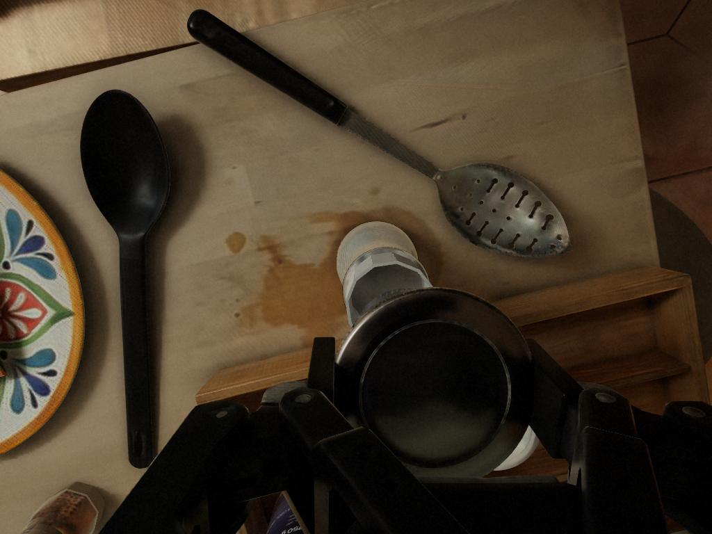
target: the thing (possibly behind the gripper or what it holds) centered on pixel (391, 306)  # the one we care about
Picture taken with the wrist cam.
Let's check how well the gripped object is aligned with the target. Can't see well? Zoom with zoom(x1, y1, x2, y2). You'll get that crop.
zoom(300, 210, 530, 440)
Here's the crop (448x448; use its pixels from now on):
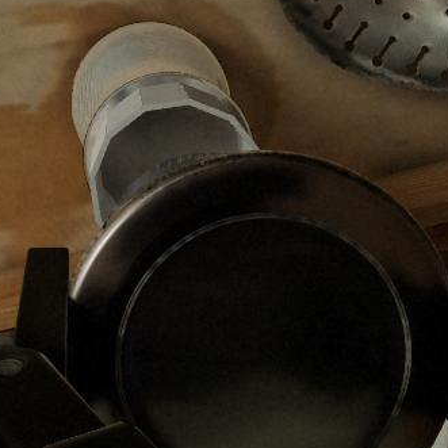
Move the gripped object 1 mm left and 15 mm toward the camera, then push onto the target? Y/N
No. Swing the gripped object's back end 3 deg left, pivoting on its leading end. Then make that move, and push it straight on.
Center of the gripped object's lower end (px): [205, 257]
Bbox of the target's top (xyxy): [89, 99, 266, 273]
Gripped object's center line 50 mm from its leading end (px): [249, 333]
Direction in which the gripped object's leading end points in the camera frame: [-0.04, -0.10, 0.99]
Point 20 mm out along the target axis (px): [184, 208]
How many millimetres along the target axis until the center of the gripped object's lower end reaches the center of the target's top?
Can't tell exactly when looking along the axis: roughly 2 to 24 mm. A side view would help.
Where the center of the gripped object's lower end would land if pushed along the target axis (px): [201, 243]
